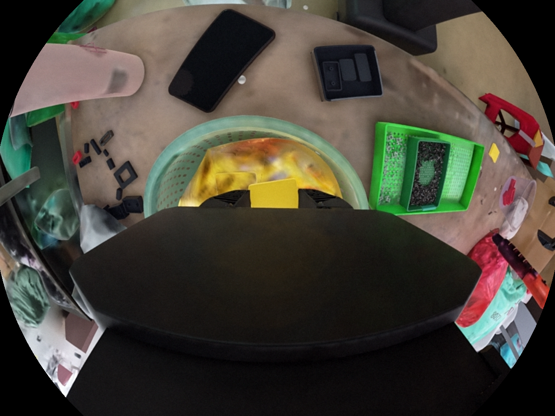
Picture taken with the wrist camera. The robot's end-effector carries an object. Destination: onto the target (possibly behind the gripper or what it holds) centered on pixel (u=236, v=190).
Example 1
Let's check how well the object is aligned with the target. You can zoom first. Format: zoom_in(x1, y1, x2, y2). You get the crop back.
zoom_in(190, 90, 380, 280)
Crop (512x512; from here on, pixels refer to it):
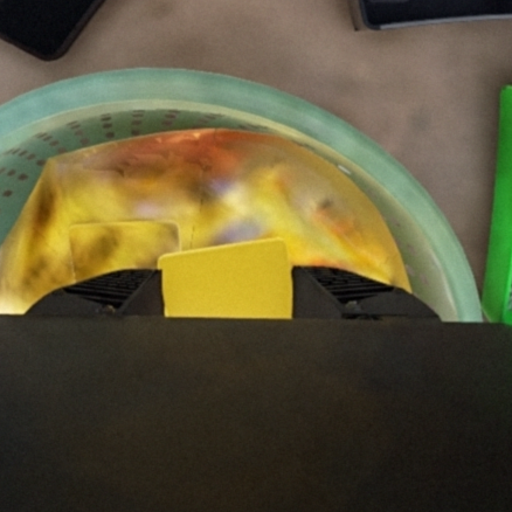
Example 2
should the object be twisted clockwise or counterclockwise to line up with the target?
clockwise
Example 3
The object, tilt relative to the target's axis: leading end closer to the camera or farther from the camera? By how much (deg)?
14.2° farther
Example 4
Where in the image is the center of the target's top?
(125, 269)
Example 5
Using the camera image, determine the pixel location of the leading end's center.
(228, 294)
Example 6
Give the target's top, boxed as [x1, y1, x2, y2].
[65, 225, 183, 310]
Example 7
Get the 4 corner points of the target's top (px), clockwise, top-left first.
(65, 230), (177, 225), (183, 307), (78, 310)
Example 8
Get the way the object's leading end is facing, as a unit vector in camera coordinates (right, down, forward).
[0.00, -0.25, 0.97]
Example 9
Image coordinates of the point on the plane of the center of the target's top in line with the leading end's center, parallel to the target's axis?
(229, 270)
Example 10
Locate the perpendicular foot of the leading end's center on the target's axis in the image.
(114, 293)
